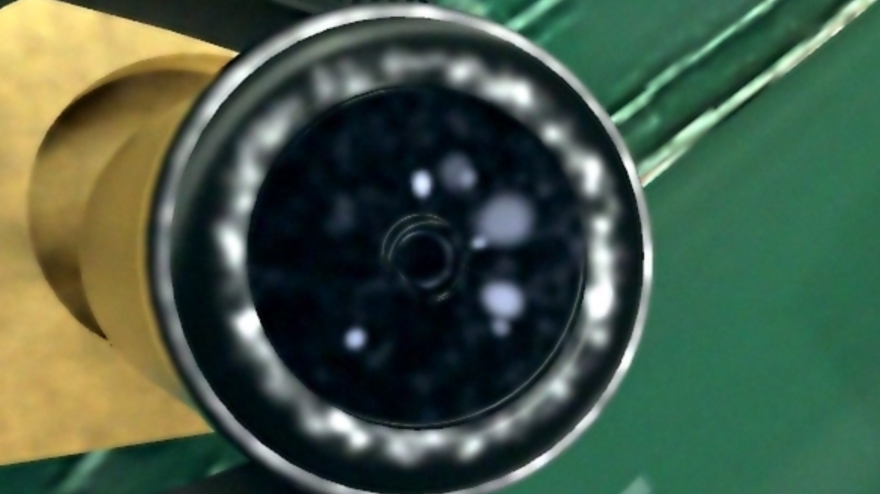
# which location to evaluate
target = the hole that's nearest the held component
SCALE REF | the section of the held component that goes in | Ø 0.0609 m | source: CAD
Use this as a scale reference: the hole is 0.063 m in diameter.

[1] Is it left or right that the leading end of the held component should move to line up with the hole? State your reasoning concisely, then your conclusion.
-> Leading end at x=261, y=255, hole at x=213, y=214
Gap along the axis ≈ 15.4 mm
Pushed straight in, it lands at x=246, y=253
Its miss has a component of 31.3 px right
Scale that way ≈ 5.4 px/mm
Offset = 31.3 / 5.4 = 5.8 mm
Answer: Left

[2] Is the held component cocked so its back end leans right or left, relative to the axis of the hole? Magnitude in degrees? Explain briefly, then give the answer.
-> Leading end at x=261, y=255
50 mm back along its center line: x=330, y=256
If it were straight, that would be at x=326, y=260
The difference has a component of 4.0 px right
At about 6.59 px/mm, that's 4.0 / 6.59 = 0.6 mm
Its back end leans asin(0.6 / 50) = 1° that way, so its leading end points left
Answer: Right, 1 degree

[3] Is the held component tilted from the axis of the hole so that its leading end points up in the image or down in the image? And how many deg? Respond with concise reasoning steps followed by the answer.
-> Leading end at x=261, y=255
50 mm back along its center line: x=330, y=256
If it were straight, that would be at x=326, y=260
The difference has a component of 3.8 px up in the image
At about 6.37 px/mm, that's 3.8 / 6.37 = 0.6 mm
Its back end leans asin(0.6 / 50) = 1° that way, so its leading end points down in the image
Answer: Down, 1 degree

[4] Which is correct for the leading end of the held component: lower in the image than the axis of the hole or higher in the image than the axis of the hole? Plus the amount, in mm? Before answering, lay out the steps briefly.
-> Leading end at x=261, y=255, hole at x=213, y=214
Gap along the axis ≈ 15.4 mm
Pushed straight in, it lands at x=246, y=253
Its miss has a component of 39.4 px down in the image
Scale that way ≈ 5.01 px/mm
Offset = 39.4 / 5.01 = 7.9 mm
Answer: Lower, 7.9 mm
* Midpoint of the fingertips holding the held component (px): x=400, y=256
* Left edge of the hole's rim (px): x=26, y=213
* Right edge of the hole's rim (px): x=374, y=215
